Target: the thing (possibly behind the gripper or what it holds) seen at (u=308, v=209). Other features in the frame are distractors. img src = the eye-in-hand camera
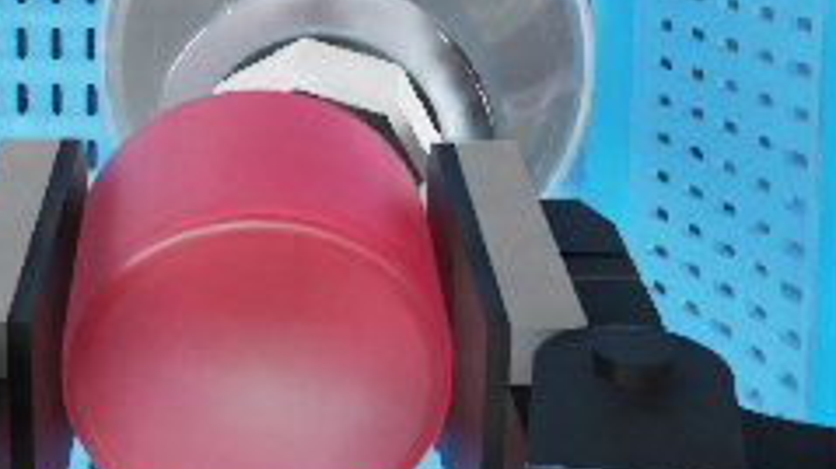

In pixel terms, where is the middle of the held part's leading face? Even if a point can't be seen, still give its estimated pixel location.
[253, 248]

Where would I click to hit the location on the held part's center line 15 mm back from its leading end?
[256, 344]

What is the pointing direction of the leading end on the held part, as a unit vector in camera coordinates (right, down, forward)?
[-0.01, -0.37, 0.93]

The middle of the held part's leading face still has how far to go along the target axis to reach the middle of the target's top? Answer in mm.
Hard to tell when looking along the axis: roughly 1 to 18 mm. A side view would settle it.

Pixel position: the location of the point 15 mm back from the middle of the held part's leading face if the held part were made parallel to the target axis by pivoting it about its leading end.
[236, 301]

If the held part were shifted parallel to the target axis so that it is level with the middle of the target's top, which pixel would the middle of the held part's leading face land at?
[257, 234]

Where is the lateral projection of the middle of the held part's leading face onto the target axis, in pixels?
[305, 222]

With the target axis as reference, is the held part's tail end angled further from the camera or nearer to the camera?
further

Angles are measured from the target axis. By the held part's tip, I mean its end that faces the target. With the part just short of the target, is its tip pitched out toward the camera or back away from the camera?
Out toward the camera

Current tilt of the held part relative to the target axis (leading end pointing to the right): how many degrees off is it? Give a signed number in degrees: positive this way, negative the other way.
-9

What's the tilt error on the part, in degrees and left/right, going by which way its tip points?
9° left

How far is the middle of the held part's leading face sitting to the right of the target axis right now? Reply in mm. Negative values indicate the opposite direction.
-3.7

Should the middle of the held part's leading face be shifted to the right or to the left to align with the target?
right

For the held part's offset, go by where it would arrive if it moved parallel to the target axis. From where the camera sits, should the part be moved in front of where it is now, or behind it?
in front

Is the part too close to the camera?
No.

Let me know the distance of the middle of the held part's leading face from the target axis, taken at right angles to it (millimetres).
5.0
